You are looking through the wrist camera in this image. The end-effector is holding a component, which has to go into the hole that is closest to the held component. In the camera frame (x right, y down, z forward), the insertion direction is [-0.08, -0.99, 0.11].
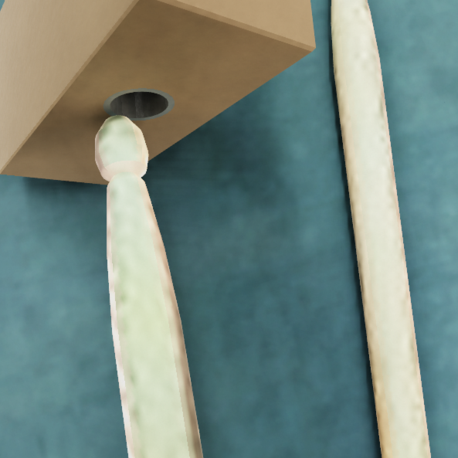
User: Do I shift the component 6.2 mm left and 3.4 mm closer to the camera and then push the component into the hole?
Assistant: Not yet. That move goes the wrong way. Swing the component's back end 4° left and 10° farther from the camera, pivoting on its leading end. Shift the component 6.2 mm right and 3.4 mm closer to the camera. Then push it straight in.
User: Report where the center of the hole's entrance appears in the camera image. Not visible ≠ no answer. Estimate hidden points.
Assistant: [139, 105]
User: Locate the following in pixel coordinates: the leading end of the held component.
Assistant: [116, 117]
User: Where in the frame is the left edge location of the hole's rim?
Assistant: [109, 107]
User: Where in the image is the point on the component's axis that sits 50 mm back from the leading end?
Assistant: [143, 299]
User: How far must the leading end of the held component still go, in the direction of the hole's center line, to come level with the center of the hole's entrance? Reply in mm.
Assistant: 1.4 mm
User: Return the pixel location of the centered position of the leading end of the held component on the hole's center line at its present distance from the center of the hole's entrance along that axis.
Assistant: [139, 110]
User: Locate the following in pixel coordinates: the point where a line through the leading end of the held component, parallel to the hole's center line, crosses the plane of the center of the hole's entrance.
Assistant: [115, 112]
